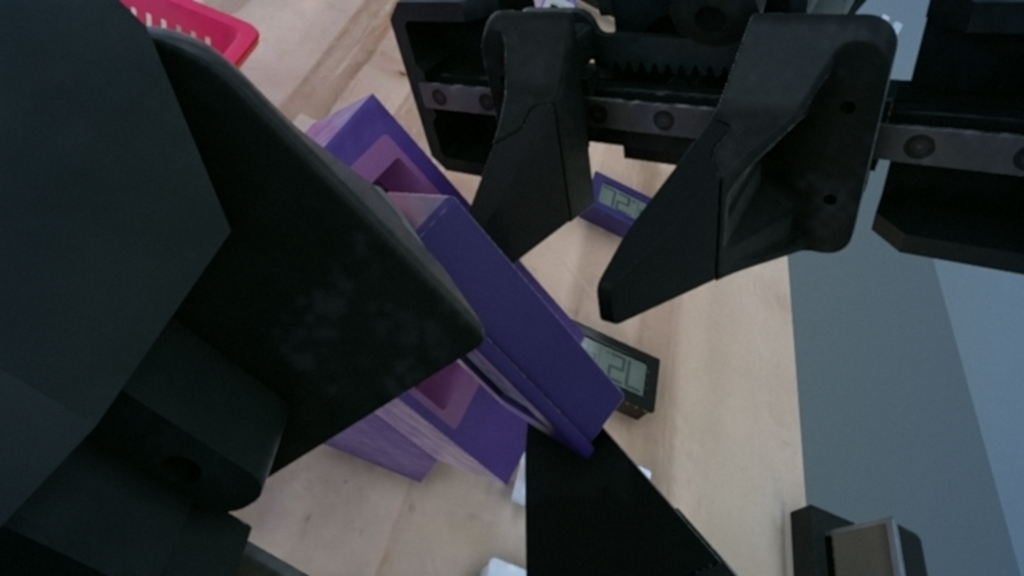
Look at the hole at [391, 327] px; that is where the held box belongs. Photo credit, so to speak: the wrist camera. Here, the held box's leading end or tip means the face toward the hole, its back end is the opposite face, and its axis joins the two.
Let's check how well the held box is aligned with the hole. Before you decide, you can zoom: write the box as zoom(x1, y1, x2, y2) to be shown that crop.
zoom(170, 66, 680, 576)
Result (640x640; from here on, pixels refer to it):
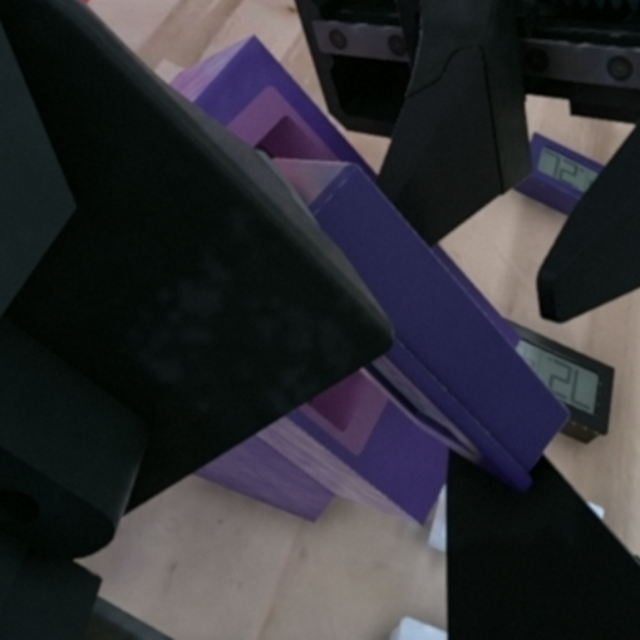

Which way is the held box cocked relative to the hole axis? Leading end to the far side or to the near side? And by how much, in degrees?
far side, 9 deg

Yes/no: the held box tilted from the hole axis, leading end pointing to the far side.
yes

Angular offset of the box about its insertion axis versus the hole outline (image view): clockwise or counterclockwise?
clockwise

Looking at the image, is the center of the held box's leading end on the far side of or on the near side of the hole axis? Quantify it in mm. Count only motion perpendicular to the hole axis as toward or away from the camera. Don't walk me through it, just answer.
near side, 10 mm

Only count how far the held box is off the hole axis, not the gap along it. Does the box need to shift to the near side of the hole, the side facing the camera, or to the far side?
far
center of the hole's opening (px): (277, 328)
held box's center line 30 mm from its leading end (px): (439, 341)
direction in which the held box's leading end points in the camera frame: [-0.51, -0.15, 0.85]
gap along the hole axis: 41 mm
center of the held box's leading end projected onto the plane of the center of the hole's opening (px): (239, 299)
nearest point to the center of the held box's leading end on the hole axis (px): (391, 337)
